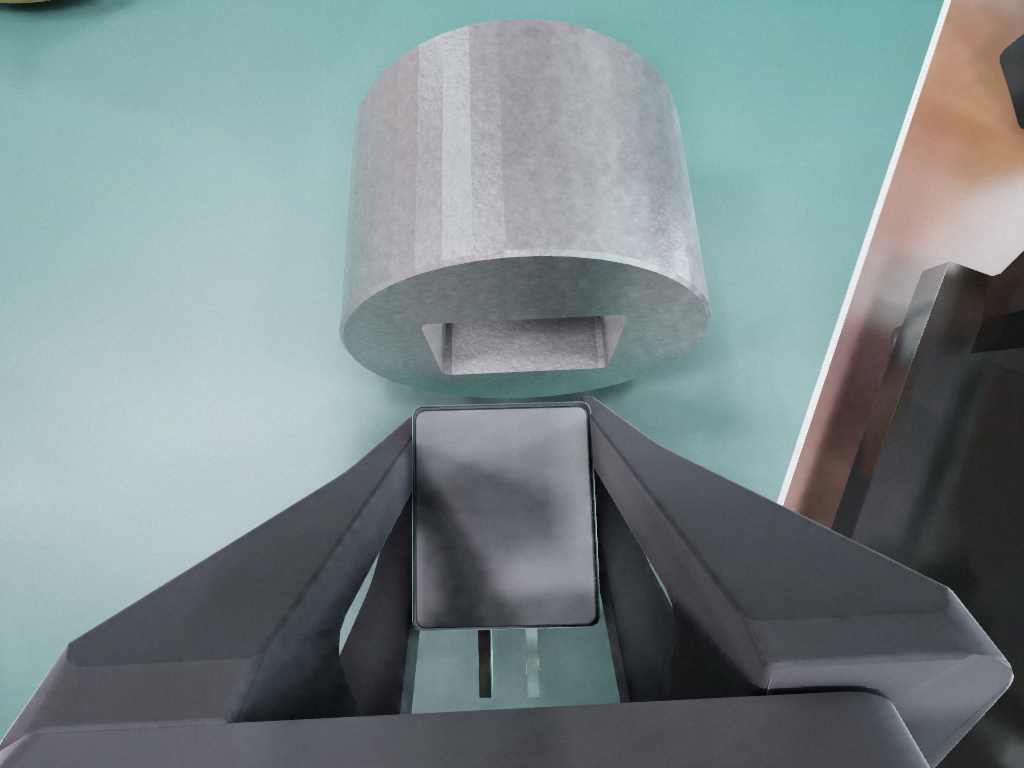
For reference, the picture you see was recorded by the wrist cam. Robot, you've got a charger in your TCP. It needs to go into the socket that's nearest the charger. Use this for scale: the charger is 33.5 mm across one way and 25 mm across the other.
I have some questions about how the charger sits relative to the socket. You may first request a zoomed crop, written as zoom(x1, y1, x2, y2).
zoom(200, 170, 780, 750)
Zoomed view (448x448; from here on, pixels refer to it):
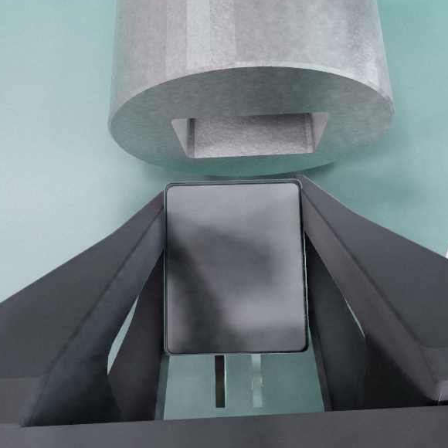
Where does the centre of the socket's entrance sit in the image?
(250, 138)
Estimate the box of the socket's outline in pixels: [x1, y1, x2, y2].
[169, 111, 331, 158]
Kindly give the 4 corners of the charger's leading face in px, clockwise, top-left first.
(162, 181), (302, 177), (290, 186), (178, 189)
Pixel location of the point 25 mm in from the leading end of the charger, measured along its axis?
(236, 280)
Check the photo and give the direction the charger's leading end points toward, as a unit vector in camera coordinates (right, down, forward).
[-0.03, -0.99, 0.14]
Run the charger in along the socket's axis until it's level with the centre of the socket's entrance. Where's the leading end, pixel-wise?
(232, 157)
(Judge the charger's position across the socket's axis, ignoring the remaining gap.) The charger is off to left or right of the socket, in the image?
Left
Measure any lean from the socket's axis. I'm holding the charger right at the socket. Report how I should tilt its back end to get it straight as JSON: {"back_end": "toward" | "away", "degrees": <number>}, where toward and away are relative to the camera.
{"back_end": "toward", "degrees": 10}
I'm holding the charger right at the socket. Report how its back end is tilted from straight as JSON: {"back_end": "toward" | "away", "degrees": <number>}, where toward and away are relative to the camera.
{"back_end": "away", "degrees": 10}
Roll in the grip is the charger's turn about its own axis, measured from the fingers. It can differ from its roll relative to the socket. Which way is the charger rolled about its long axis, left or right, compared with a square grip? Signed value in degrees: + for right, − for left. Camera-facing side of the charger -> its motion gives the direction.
0
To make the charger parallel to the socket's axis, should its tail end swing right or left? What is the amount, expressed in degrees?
1° right
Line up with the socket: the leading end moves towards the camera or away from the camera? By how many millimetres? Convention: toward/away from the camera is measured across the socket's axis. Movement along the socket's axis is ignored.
14 mm towards
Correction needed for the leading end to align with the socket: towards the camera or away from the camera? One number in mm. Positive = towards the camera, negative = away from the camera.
+14
